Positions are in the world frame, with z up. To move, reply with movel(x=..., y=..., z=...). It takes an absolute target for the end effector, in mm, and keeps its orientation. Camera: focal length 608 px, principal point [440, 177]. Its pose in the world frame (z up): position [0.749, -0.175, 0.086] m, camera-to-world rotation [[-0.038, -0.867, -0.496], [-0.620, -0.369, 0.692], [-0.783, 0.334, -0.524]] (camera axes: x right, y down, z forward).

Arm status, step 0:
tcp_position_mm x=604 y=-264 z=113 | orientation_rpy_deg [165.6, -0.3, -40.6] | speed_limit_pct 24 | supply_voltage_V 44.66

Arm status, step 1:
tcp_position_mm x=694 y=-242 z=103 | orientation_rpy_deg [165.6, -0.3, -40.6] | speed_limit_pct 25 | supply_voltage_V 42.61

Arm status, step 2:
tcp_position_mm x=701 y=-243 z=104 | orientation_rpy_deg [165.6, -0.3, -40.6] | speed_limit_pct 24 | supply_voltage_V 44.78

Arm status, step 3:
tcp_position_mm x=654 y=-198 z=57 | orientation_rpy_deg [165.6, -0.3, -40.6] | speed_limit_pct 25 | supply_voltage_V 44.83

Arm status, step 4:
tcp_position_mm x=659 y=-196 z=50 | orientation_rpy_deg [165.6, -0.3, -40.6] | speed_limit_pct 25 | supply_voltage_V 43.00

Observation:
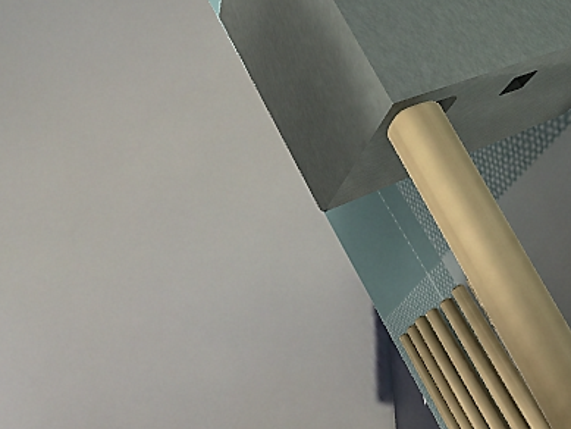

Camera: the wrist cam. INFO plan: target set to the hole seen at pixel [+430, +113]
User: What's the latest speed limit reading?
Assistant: 25%
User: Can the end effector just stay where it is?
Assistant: movel(x=659, y=-196, z=50)
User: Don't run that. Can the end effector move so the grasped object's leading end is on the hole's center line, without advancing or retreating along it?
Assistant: movel(x=655, y=-192, z=44)
